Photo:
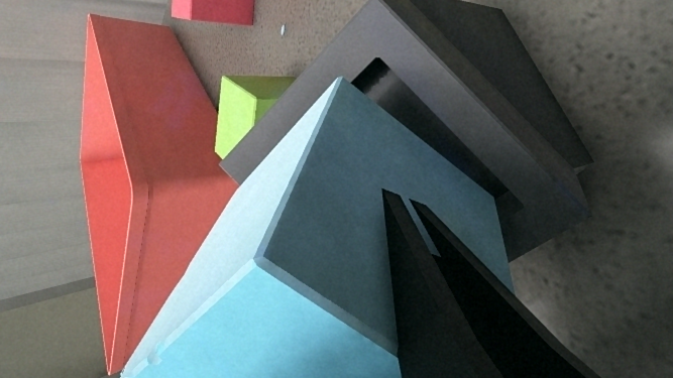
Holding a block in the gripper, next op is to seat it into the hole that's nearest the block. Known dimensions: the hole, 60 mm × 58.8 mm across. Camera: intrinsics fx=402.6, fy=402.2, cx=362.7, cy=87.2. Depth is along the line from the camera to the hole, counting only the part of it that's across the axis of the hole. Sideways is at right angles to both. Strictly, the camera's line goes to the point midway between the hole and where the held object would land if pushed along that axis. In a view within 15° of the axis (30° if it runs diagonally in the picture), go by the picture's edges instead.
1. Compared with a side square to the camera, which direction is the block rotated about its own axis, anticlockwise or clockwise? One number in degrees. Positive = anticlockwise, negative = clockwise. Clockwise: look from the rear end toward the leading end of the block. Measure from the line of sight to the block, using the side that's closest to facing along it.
-29
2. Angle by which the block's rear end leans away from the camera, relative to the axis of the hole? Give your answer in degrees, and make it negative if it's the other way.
4
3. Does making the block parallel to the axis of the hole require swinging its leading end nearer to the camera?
no
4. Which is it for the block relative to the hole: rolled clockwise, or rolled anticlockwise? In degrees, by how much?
2 degrees anticlockwise
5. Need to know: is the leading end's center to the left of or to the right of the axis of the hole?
left
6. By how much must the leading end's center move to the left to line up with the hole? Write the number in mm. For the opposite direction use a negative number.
-5
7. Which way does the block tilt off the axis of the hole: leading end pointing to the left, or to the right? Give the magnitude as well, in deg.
11 degrees left
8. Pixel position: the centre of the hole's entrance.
(381, 186)
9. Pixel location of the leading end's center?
(358, 193)
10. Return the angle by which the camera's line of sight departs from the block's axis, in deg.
42
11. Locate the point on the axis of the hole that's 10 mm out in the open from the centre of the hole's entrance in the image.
(373, 204)
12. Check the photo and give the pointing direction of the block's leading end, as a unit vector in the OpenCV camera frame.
[0.14, -0.44, 0.89]
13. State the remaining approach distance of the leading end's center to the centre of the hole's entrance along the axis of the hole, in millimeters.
8 mm
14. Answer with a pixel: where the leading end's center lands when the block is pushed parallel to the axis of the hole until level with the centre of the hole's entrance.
(366, 179)
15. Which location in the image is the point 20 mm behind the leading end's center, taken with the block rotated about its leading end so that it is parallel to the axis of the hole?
(335, 236)
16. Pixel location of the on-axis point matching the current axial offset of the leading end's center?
(374, 201)
